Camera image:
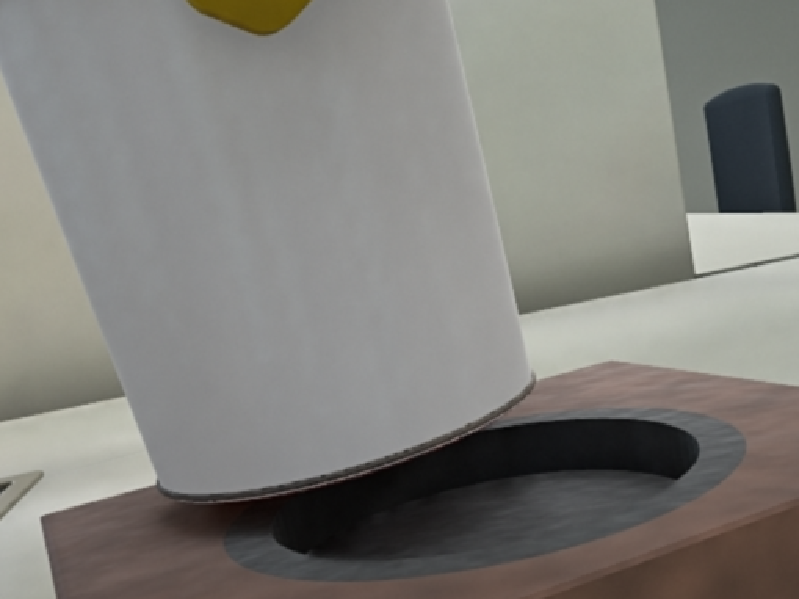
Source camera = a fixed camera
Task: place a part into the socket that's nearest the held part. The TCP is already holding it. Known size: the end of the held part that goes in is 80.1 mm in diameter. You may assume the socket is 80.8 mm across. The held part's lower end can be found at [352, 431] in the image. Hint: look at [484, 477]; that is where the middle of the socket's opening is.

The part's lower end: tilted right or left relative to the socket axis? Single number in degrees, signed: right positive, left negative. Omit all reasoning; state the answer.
+4
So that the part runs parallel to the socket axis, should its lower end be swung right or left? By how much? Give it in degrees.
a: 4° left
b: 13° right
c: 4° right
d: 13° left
a
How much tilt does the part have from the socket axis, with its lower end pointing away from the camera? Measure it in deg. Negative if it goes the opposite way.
+1
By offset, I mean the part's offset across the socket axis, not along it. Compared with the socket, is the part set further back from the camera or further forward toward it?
Further back
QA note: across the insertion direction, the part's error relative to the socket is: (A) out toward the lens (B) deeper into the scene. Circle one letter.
B
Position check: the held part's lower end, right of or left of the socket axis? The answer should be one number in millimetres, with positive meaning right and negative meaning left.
-23.7
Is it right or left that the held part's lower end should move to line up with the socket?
right
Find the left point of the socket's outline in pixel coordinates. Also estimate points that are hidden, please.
[270, 523]
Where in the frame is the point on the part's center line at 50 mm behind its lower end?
[280, 194]
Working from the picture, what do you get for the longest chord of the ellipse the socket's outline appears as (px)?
435 px
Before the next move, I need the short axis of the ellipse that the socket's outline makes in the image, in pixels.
116 px
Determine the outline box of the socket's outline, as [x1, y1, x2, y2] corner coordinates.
[271, 418, 699, 560]
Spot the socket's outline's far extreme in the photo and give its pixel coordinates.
[465, 433]
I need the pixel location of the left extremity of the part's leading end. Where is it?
[163, 484]
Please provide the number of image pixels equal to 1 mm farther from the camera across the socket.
1.4
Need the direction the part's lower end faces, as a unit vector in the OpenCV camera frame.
[0.24, 0.94, 0.25]
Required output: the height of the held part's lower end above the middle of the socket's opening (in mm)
8.4 mm
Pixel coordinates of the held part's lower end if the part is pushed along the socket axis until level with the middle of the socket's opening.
[360, 470]
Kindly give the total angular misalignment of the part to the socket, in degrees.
4°
